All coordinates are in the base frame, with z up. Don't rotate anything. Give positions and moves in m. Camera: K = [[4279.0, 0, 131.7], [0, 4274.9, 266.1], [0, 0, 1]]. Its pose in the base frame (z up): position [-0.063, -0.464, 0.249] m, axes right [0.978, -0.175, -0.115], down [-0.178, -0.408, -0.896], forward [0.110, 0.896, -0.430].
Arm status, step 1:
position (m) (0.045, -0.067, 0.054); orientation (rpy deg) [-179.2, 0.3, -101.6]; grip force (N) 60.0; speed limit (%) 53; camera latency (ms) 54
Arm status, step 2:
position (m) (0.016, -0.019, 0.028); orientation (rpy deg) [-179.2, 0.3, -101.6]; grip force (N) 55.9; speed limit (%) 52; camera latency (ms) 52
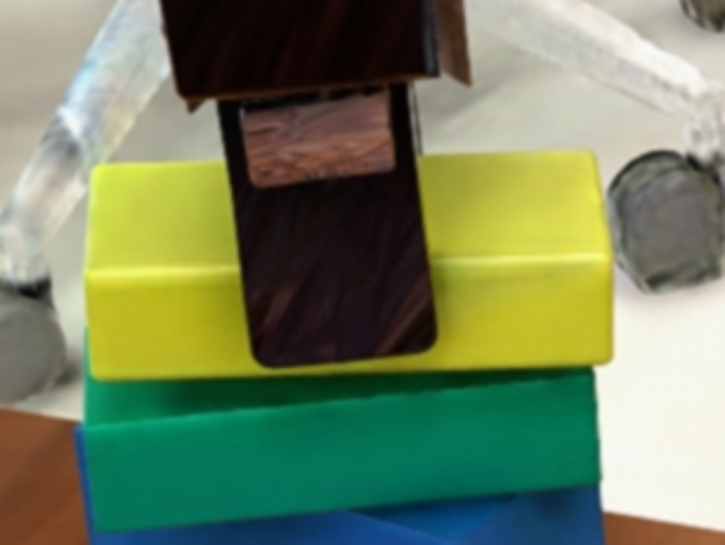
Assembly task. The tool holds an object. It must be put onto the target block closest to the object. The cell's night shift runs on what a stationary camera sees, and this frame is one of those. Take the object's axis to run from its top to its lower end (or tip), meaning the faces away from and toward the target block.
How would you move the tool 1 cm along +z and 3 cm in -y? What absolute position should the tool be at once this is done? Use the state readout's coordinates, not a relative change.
(0.016, -0.049, 0.038)

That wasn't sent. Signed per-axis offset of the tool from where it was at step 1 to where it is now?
(-0.029, 0.048, -0.026)

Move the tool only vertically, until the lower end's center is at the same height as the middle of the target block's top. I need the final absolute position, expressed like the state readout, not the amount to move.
(0.016, -0.019, 0.022)
